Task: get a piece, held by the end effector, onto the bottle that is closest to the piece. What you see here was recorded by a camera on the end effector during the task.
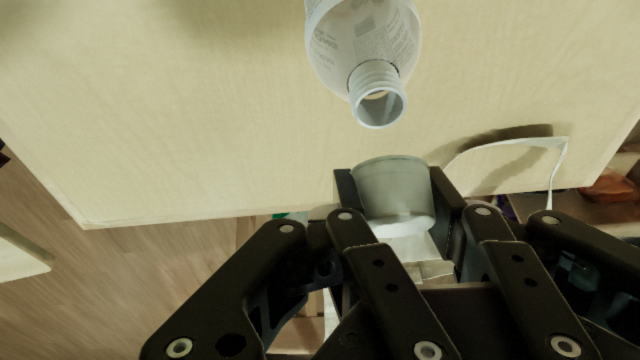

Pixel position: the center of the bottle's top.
(380, 108)

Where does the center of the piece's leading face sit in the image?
(388, 172)

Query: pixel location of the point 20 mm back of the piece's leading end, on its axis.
(394, 219)

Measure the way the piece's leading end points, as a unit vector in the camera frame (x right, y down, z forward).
[-0.04, -0.91, 0.40]

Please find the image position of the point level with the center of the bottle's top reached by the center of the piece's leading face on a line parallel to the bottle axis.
(373, 110)

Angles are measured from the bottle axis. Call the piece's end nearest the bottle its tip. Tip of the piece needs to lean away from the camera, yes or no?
Yes

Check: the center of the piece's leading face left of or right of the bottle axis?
Left

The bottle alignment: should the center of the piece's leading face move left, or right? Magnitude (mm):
Right, 3 mm

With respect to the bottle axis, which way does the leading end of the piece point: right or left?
Right

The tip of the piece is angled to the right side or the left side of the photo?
It is angled to the right side.
